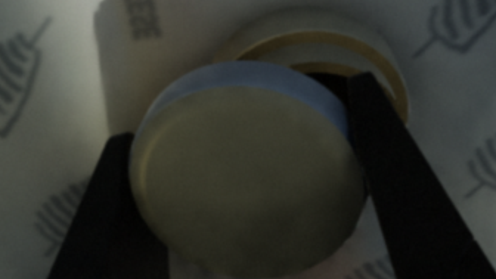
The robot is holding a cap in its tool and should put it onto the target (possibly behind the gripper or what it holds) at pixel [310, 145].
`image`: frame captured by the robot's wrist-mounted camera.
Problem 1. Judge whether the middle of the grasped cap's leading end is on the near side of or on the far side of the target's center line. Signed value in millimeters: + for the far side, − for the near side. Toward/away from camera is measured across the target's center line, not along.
-2.0

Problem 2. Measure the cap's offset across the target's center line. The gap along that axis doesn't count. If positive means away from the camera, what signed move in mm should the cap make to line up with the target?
+2.0 mm

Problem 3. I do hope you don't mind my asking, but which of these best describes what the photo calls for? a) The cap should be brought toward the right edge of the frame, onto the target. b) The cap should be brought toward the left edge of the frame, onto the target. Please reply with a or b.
a

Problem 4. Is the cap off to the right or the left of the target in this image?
The left

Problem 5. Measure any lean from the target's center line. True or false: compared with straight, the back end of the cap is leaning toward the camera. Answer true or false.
true

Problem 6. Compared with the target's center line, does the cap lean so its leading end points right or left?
Right
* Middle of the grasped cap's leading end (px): [250, 163]
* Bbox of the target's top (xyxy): [216, 61, 404, 216]
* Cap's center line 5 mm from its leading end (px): [247, 180]
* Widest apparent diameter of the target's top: 189 px
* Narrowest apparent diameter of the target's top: 152 px
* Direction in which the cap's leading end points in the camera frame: [0.14, -0.53, 0.84]
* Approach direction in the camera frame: [-0.03, -0.57, 0.82]
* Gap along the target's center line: 5.8 mm
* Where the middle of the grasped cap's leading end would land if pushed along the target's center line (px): [249, 144]
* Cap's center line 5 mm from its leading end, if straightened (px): [252, 181]
